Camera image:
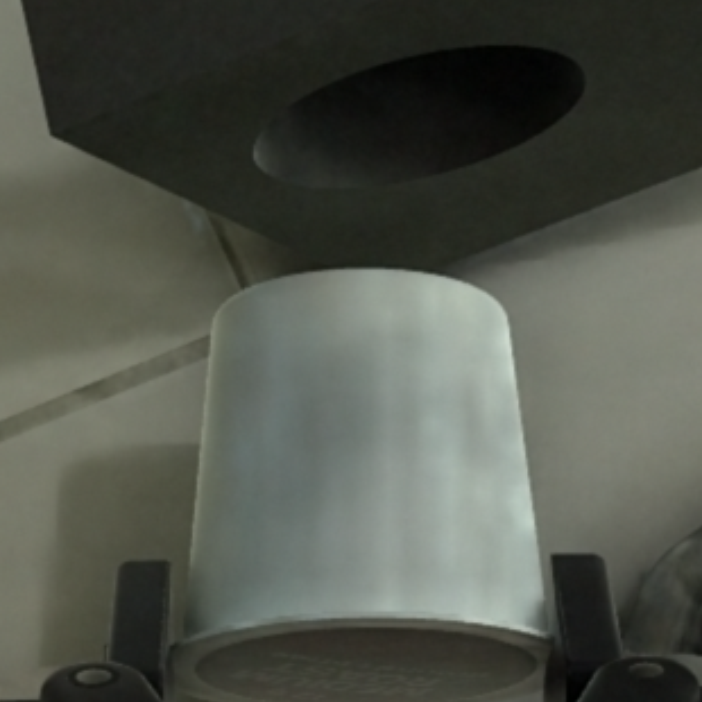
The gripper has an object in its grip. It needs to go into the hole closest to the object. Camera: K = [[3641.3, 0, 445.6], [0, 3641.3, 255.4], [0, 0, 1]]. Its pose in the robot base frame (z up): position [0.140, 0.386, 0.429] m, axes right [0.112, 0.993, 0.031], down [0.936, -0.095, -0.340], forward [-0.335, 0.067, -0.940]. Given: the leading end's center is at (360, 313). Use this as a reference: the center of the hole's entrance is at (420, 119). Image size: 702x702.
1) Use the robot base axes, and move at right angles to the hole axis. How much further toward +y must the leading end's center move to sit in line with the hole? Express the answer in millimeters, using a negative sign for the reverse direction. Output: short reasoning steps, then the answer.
Move to the right ≈ 12.8 mm, along [-0.12, 0.99, 0.10]
Move away from the viewer ≈ -14.5 mm, along [-0.01, 0.10, -1.00]
y: 12.8 × 0.99 + -14.5 × 0.1 = 11.2 mm
Answer: 11.2
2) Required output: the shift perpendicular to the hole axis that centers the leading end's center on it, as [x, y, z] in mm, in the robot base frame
[-1.3, 11.2, 15.7]
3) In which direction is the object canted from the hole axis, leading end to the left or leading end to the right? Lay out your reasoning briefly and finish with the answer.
Leading end at (360, 313)
30 mm back along its center line: (363, 549)
If it were straight, that would be at (415, 543)
The difference has a component of 51.9 px to the left
At about 8.31 px/mm, that's 51.9 / 8.31 = 6.2 mm
Its tail end leans asin(6.2 / 30) = 12° that way, so its leading end points to the right
Answer: right
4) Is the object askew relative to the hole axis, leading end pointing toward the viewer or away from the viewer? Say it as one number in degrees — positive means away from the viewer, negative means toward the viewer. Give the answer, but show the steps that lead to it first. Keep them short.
If it were straight, the object would be seen about 72° from end-on
It's seen about 71° from end-on
Its tail end leans 72 - 71 = 1° toward the viewer, so its leading end points away from the viewer
Answer: 1
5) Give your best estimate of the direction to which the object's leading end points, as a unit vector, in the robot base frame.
[-1.00, 0.09, 0.00]
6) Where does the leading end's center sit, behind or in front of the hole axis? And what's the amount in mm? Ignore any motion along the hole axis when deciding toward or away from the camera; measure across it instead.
behind, 14.5 mm
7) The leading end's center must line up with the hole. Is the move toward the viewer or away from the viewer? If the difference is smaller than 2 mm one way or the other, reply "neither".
toward
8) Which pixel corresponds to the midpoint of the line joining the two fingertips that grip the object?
(362, 629)
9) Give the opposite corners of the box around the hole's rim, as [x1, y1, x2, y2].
[254, 45, 585, 188]
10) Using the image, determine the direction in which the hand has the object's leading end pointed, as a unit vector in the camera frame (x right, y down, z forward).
[-0.02, -0.94, 0.34]
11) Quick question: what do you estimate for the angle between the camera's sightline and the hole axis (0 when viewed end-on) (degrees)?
69°
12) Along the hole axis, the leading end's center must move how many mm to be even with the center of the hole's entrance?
17.4 mm
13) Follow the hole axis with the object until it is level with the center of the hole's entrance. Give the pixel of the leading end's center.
(328, 184)
